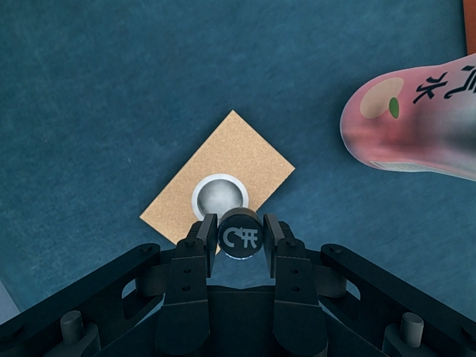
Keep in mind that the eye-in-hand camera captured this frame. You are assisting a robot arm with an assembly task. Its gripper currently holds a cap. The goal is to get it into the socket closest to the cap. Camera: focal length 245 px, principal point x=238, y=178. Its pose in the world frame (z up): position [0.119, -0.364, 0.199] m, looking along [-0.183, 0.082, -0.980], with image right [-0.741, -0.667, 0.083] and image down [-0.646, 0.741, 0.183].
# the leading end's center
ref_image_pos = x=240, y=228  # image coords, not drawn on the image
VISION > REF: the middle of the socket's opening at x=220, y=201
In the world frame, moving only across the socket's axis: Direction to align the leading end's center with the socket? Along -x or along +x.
+x
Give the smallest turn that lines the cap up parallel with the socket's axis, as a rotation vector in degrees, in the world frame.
[0, -8, 0]
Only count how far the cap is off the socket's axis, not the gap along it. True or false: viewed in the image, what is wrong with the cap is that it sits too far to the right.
True
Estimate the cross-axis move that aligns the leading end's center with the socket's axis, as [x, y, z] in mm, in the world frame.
[19.0, -0.9, 0.0]
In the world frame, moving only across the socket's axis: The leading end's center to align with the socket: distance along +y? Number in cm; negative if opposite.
-0.09
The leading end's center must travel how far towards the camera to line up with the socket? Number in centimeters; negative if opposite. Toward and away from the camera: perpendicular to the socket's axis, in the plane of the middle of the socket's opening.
+1.51
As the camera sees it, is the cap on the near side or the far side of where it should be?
the far side
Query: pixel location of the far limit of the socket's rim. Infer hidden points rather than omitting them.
x=223, y=223
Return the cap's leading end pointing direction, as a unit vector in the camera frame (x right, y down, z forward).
[0.02, -0.09, 1.00]
